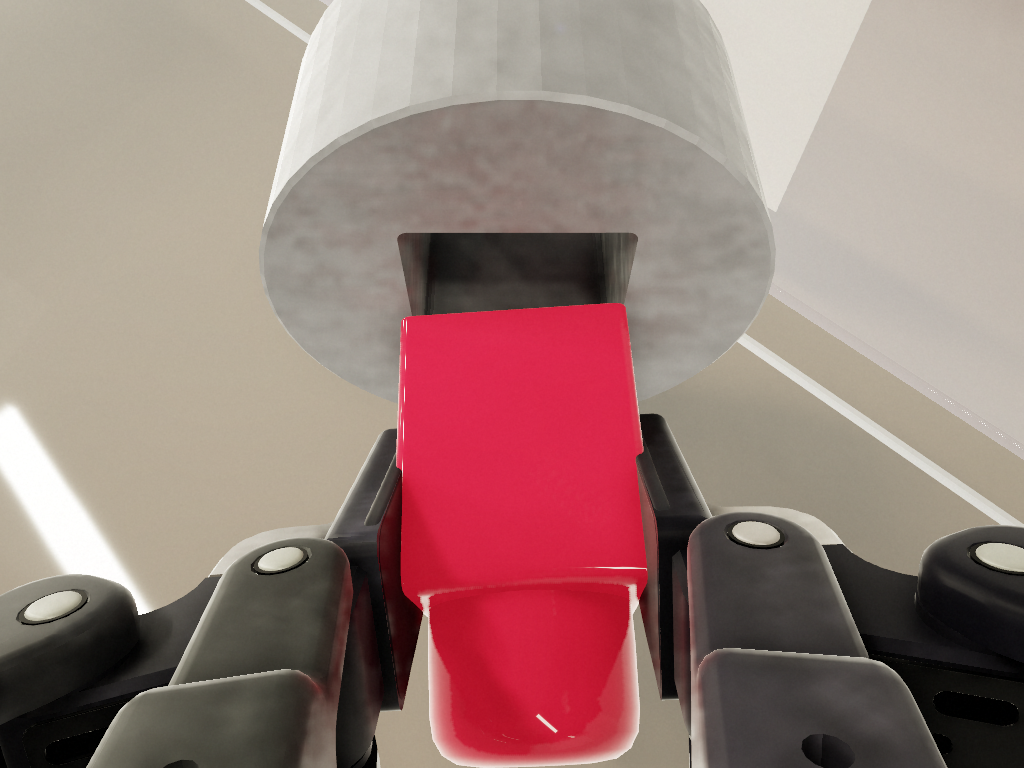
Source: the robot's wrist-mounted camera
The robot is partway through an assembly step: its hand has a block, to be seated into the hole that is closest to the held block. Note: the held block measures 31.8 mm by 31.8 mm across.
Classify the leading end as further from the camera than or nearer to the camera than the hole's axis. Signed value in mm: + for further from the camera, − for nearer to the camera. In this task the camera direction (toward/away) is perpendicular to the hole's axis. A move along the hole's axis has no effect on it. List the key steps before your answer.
Leading end at (518, 361), hole at (516, 307)
Gap along the axis ≈ 6.1 mm
Pushed straight in, it lands at (518, 330)
Its miss has a component of 23.0 px further from the camera
Scale that way ≈ 3.72 px/mm
Offset = 23.0 / 3.72 = 6.2 mm
Answer: 6.2
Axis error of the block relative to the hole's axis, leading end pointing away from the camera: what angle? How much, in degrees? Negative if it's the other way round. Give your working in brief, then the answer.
If it were straight, the block would be seen about 57° from end-on
It's seen about 62° from end-on
Its rear end leans 62 - 57 = 5° further from the camera, so its leading end points nearer to the camera
Answer: -5
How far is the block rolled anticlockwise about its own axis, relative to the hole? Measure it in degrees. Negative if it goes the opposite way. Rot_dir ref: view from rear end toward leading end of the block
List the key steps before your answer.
Across its leading end, its midline runs from (419, 367) to (618, 355)
Matched to the hole, that would run from (418, 364) to (618, 358)
So it's rolled about 4° anticlockwise
Answer: 4
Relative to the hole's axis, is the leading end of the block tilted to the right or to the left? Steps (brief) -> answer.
Leading end at (518, 361)
50 mm back along its center line: (534, 704)
If it were straight, that would be at (521, 701)
The difference has a component of 13.2 px to the right
At about 7.93 px/mm, that's 13.2 / 7.93 = 1.7 mm
Its rear end leans asin(1.7 / 50) = 2° that way, so its leading end points to the left
Answer: left
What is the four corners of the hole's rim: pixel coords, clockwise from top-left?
(395, 232), (639, 232), (611, 364), (421, 364)
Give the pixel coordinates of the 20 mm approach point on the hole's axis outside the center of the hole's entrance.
(517, 419)
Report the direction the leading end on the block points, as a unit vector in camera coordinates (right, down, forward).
[-0.04, -0.90, 0.44]
